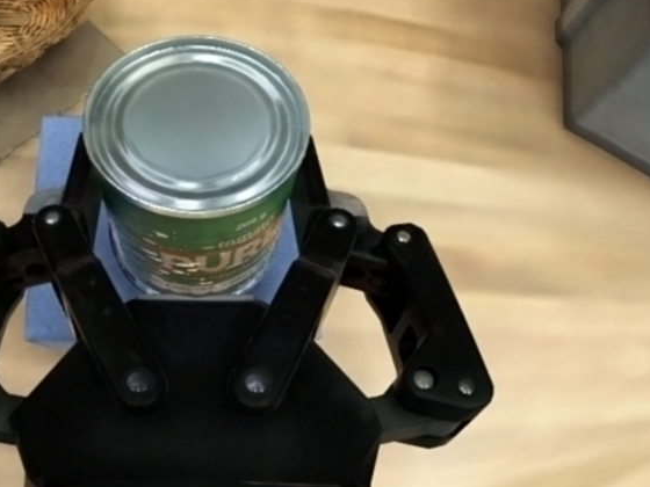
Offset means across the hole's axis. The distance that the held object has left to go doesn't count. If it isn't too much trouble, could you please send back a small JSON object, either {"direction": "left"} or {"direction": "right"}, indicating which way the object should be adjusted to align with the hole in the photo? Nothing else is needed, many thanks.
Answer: {"direction": "left"}
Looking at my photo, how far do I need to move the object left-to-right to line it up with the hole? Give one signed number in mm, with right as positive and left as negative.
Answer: -1 mm
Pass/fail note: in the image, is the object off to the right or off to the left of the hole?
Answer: Off to the right
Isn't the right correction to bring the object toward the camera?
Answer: No
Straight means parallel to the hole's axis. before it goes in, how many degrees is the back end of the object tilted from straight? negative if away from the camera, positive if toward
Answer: -9.8°
